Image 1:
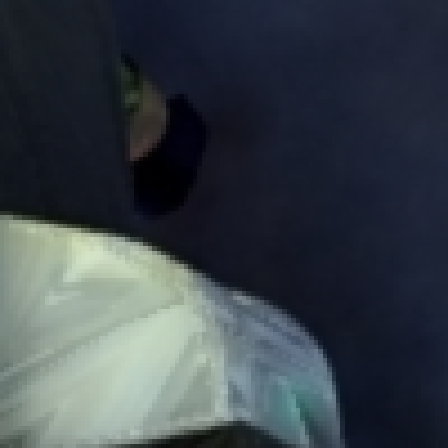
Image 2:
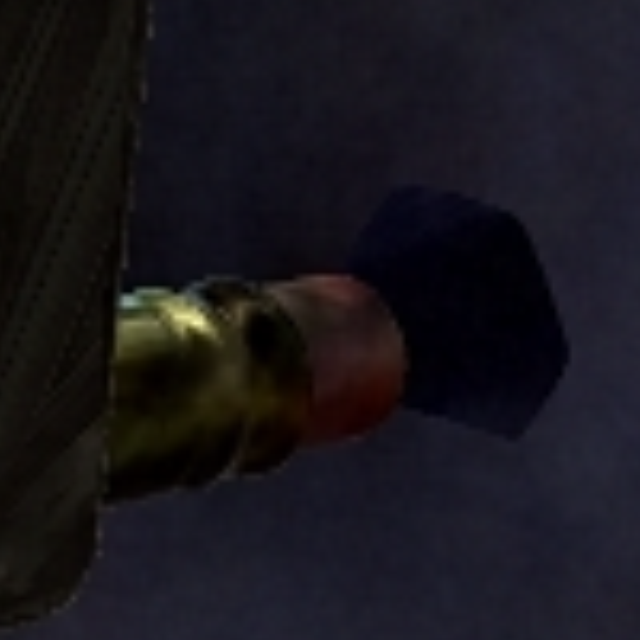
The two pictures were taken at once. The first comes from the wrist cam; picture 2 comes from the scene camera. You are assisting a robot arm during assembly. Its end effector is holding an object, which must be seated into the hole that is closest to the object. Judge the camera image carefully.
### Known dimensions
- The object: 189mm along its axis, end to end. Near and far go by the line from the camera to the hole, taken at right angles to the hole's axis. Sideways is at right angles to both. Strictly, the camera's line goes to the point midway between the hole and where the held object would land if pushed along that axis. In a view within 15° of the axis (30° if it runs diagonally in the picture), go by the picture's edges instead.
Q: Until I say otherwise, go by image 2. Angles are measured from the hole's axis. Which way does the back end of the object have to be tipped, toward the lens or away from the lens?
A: Toward the lens

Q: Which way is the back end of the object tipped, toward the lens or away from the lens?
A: Away from the lens

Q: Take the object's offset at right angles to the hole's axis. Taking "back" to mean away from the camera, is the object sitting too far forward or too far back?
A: too far back

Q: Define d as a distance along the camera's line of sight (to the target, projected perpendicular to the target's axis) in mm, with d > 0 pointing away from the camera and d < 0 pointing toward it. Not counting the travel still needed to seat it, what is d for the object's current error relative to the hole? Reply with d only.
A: 2

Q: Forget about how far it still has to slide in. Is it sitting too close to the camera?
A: No

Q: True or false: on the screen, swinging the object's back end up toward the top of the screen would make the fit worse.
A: True

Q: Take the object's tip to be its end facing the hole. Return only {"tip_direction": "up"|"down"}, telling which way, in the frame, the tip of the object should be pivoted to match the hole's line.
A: {"tip_direction": "up"}

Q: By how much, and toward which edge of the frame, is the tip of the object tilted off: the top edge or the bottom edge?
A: 9° toward the bottom edge
